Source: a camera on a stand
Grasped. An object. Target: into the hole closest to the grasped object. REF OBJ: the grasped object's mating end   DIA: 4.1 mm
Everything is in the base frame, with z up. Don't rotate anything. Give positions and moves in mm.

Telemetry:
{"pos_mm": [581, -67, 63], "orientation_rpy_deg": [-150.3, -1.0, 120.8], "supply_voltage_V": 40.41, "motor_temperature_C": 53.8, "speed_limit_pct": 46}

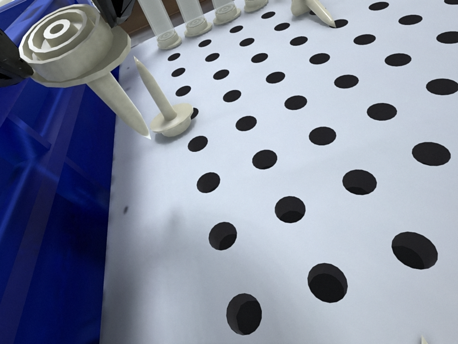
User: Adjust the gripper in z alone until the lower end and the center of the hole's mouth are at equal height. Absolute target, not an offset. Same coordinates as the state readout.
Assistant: [581, -67, 35]

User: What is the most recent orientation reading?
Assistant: [-150.3, -1.0, 120.8]

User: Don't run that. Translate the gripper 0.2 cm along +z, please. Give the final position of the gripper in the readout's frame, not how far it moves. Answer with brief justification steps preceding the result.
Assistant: Now at [581, -67, 63]
Move by [0, 0, 2]
x: 581 + 0 = 581
y: -67 + 0 = -67
z: 63 + 2 = 65
Answer: [581, -67, 65]
